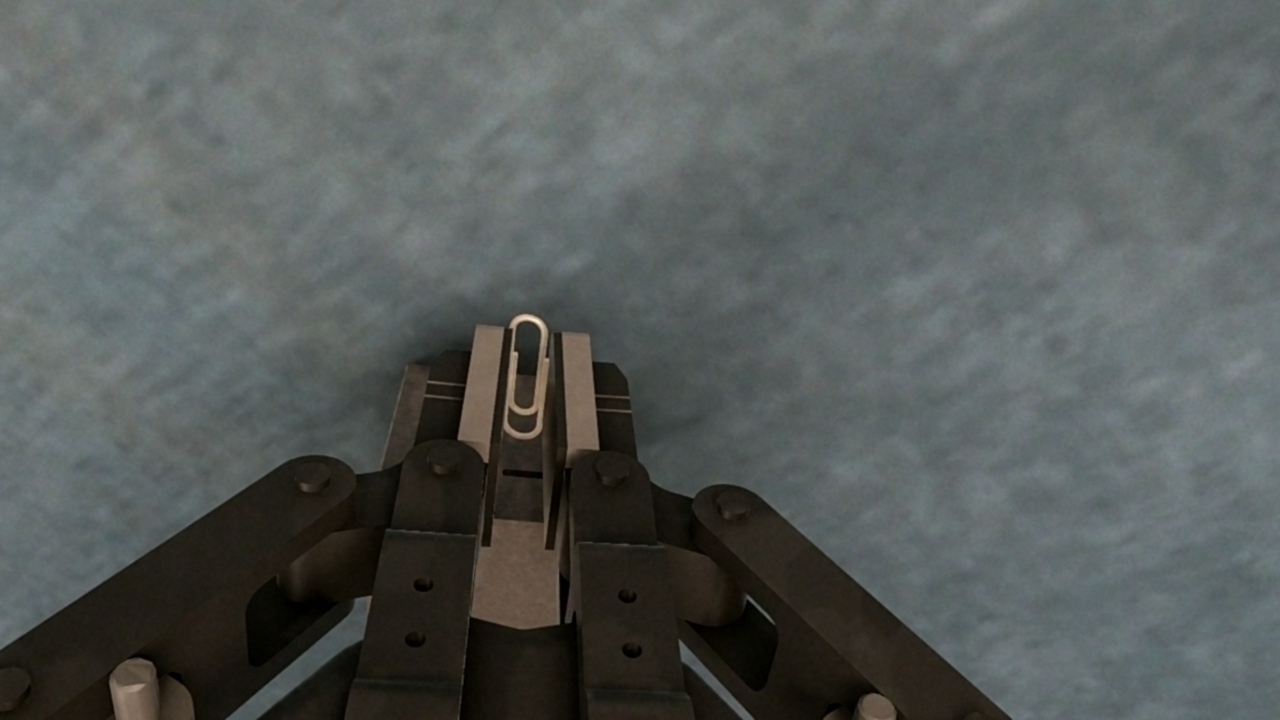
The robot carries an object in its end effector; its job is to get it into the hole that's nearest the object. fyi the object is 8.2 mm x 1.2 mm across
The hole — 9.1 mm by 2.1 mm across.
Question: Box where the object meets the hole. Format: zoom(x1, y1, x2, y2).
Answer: zoom(420, 260, 680, 520)
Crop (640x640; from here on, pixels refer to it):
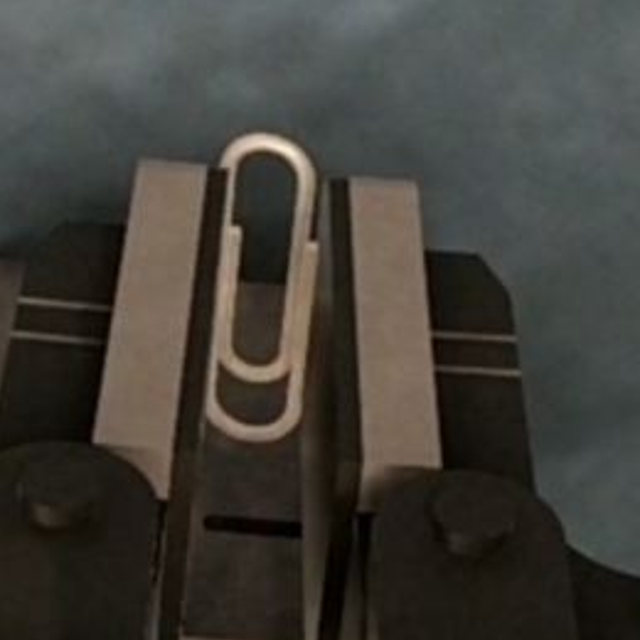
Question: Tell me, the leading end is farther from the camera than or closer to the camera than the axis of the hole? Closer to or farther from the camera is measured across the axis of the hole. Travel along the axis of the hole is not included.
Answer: farther
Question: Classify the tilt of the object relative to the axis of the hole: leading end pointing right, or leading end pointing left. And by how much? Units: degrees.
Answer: 0°
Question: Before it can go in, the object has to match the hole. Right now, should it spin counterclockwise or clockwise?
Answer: counterclockwise
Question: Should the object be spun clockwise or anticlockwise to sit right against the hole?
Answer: anticlockwise
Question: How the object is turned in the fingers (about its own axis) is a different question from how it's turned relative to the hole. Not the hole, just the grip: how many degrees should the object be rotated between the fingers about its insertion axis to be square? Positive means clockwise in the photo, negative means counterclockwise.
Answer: -12°
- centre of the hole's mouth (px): (259, 527)
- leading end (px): (246, 438)
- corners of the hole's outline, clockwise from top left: (203, 513), (317, 523), (316, 540), (201, 530)
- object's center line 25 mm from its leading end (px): (273, 177)
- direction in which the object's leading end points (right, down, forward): [-0.14, 0.82, 0.55]
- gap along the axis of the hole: 5.4 mm
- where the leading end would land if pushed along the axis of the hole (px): (241, 490)
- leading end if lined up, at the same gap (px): (265, 474)
